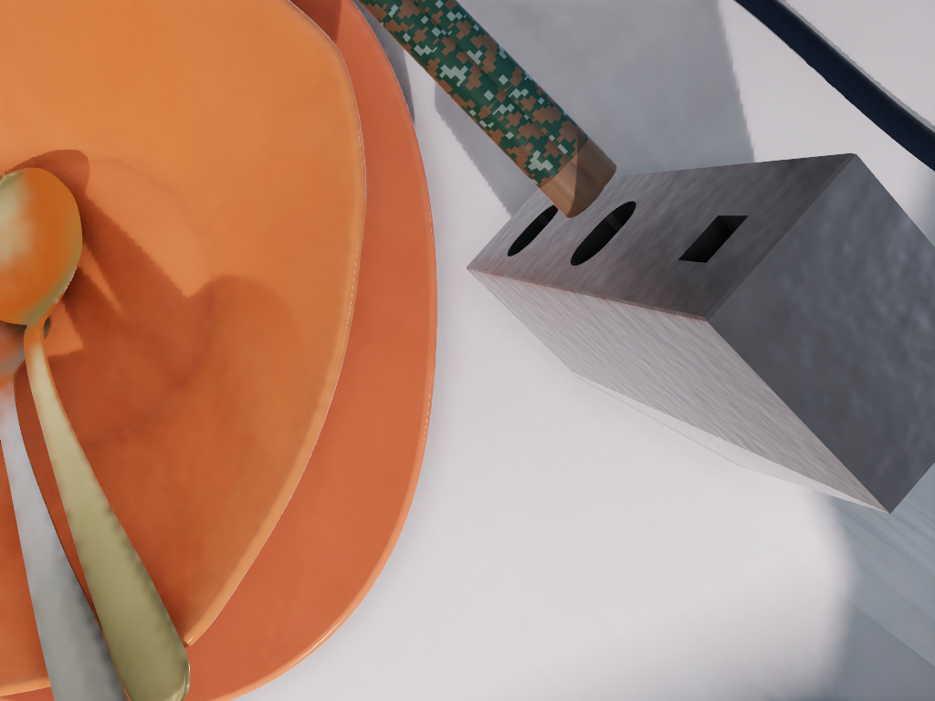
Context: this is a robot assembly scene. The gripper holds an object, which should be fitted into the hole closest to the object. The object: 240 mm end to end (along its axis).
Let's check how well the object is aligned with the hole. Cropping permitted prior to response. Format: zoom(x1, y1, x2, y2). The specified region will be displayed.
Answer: zoom(320, 0, 710, 390)
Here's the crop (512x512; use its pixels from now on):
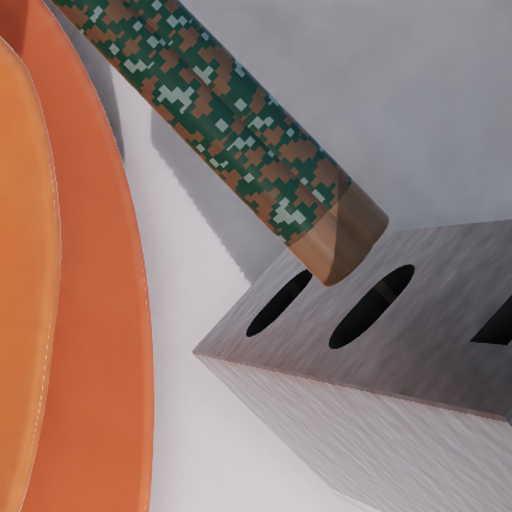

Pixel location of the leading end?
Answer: [359, 254]

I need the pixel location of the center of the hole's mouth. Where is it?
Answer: [371, 306]

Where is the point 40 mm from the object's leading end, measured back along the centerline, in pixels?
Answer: [159, 47]

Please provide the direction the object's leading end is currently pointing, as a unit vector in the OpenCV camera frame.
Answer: [0.71, 0.66, 0.25]

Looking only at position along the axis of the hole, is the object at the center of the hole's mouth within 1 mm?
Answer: No

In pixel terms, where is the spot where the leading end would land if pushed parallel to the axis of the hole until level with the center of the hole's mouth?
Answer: [391, 288]

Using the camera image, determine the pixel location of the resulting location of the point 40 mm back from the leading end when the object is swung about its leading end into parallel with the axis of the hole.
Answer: [161, 45]
